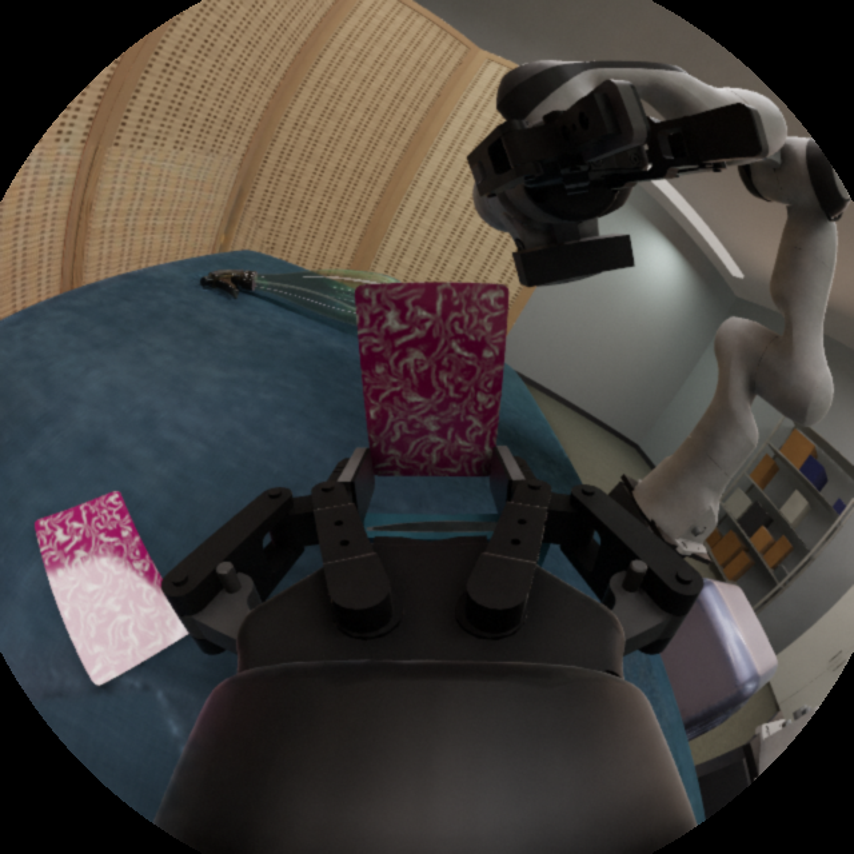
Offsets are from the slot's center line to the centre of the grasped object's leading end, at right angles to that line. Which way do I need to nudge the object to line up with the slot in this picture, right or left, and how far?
Right, 7.4 mm

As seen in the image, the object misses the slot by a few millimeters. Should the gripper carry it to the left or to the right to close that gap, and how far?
To the right, 7.4 mm

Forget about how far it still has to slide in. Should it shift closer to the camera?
Yes

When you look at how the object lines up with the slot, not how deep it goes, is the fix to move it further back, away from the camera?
No
